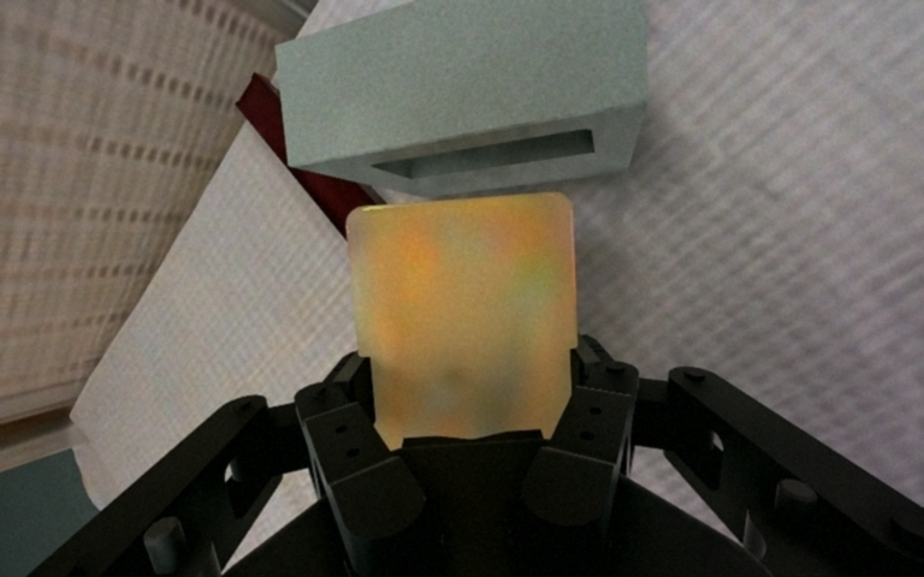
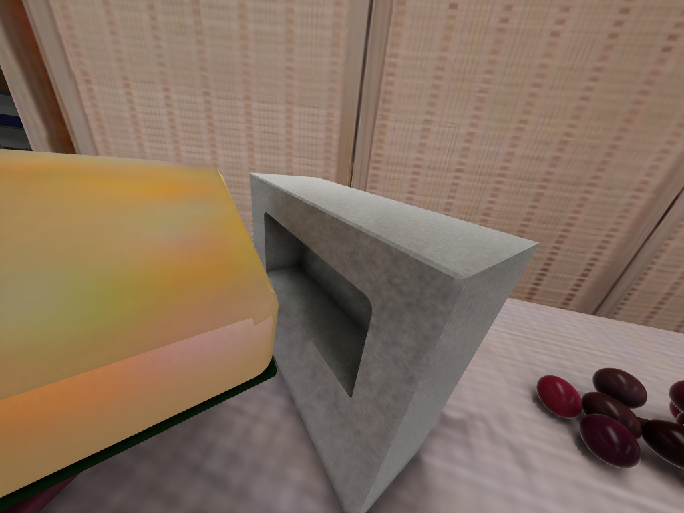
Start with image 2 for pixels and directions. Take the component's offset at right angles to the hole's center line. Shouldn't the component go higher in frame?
No

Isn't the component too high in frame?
Yes

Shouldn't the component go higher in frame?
No
